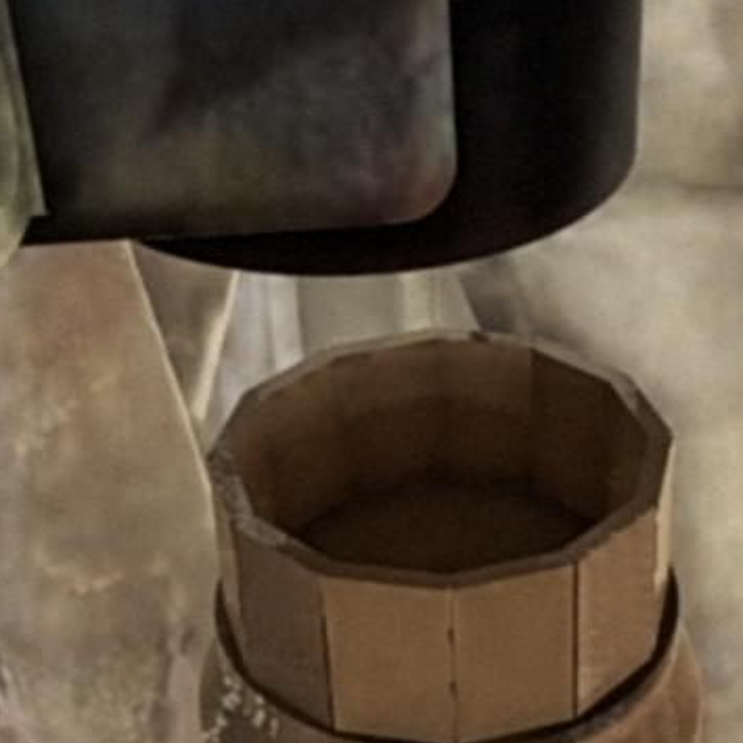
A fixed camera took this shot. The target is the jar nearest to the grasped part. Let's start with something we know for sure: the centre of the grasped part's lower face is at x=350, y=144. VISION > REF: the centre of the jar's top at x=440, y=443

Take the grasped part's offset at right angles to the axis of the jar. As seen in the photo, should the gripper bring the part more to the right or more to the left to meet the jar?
It should bring it more to the right.
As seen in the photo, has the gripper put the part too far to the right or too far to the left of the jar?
It has put it too far to the left.
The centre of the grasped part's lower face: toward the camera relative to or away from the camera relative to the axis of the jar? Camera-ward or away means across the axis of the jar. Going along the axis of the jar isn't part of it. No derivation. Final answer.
away
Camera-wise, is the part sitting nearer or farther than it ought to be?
farther
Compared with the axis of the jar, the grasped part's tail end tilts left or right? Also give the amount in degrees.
0°
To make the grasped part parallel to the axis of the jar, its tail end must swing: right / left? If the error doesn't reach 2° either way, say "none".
none
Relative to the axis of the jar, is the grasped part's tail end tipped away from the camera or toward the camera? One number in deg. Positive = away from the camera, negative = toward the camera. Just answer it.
+1
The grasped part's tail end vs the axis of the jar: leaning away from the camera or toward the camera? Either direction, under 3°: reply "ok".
ok
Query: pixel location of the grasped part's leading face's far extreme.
x=350, y=41
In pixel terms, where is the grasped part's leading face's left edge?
x=63, y=155
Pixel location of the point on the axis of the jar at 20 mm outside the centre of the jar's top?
x=433, y=232
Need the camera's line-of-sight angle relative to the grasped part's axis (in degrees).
66°
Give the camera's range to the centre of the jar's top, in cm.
16.0 cm
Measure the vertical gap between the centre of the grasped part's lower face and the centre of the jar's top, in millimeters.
26.4 mm
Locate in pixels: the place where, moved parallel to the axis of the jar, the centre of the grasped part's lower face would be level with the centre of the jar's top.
x=366, y=426
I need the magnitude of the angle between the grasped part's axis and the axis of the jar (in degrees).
1°
